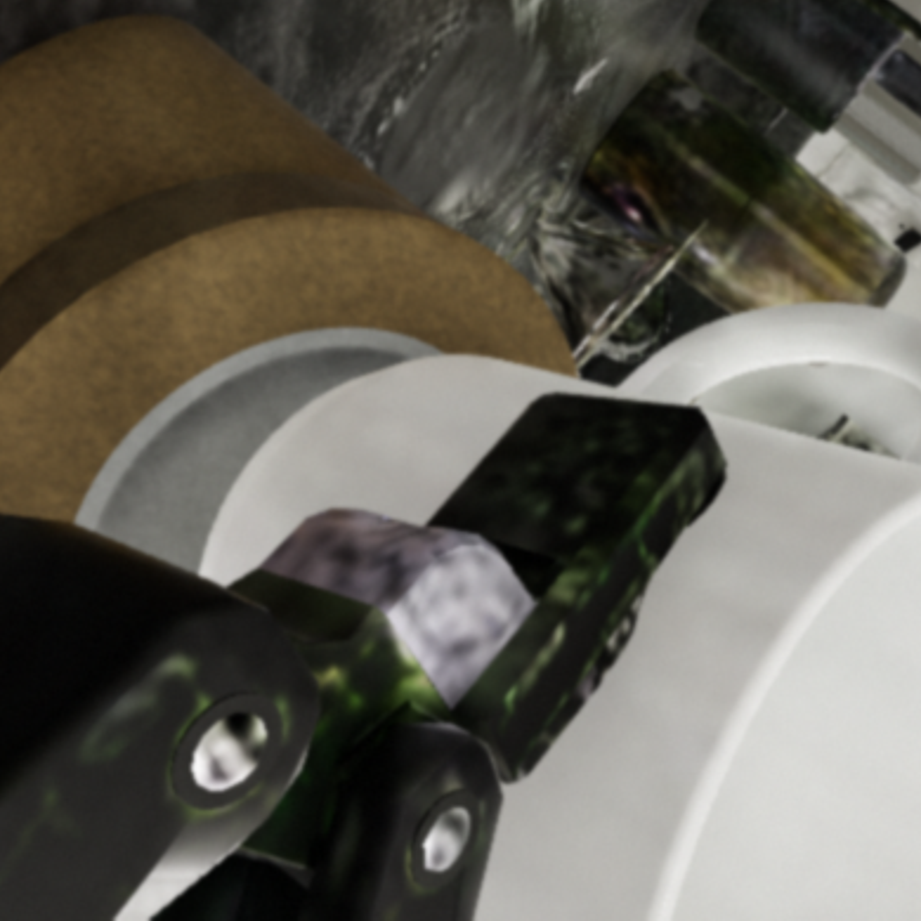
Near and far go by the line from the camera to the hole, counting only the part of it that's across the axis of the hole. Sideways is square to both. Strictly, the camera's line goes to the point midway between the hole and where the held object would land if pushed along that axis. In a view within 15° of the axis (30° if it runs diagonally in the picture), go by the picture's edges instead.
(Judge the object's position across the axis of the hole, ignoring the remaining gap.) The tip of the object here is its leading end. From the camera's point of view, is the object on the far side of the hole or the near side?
The near side

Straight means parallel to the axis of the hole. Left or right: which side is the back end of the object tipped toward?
Right

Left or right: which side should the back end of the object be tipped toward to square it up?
Left

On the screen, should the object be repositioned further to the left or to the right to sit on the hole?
It should be repositioned further to the left.

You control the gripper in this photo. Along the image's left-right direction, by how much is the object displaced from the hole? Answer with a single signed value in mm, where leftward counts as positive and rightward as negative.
-7.5 mm

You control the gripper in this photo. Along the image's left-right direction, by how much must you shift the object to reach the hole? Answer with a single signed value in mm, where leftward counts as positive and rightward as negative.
+7.5 mm

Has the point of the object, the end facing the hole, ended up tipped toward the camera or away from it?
Away from it
